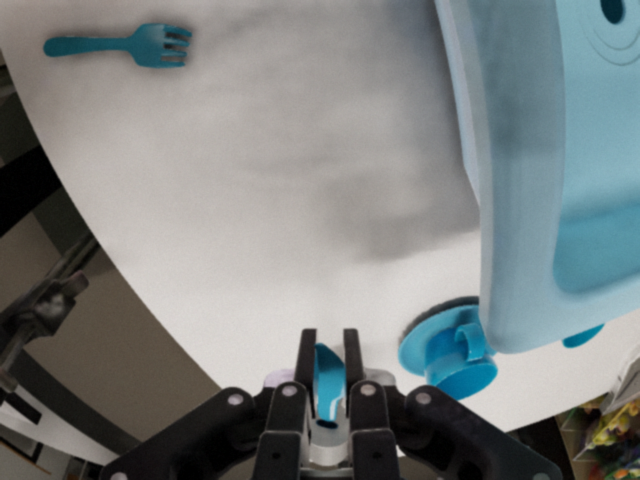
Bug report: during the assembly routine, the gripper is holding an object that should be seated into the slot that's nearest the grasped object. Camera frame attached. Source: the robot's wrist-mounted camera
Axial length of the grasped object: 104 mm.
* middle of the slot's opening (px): (326, 424)
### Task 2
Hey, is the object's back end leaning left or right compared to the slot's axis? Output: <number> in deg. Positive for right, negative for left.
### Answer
0.7
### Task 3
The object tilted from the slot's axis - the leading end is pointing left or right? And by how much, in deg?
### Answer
left, 0.7 deg
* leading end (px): (327, 419)
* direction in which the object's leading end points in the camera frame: [0.01, 0.75, 0.67]
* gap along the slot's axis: 3.7 mm
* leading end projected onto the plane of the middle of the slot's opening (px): (327, 421)
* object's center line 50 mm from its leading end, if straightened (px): (327, 384)
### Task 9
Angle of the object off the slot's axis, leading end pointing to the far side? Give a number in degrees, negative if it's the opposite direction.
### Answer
7.2
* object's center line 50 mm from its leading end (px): (328, 394)
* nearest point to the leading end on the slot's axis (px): (326, 422)
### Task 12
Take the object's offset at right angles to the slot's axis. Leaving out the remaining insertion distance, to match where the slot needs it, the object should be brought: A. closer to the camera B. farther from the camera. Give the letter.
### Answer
A
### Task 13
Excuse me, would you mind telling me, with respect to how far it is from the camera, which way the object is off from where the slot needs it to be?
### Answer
Too far from the camera
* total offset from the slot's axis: 1.9 mm
